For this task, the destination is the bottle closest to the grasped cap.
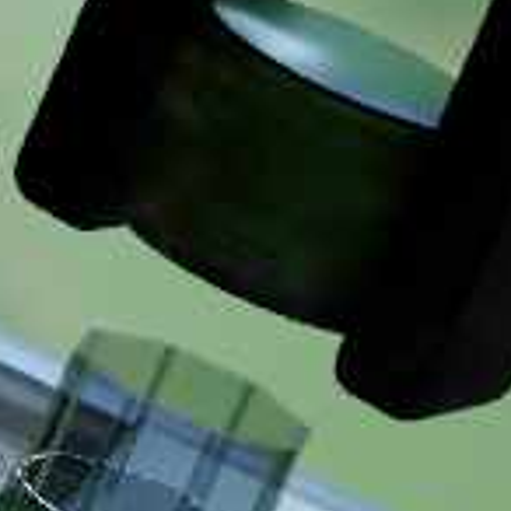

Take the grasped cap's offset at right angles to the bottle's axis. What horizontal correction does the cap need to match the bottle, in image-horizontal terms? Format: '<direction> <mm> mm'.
left 0.9 mm
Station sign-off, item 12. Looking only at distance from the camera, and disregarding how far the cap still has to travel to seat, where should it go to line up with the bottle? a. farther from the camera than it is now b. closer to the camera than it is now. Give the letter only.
b
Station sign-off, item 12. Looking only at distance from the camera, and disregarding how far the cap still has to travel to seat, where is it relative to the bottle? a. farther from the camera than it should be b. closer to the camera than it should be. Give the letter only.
a
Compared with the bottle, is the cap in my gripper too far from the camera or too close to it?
It's too far from the camera.
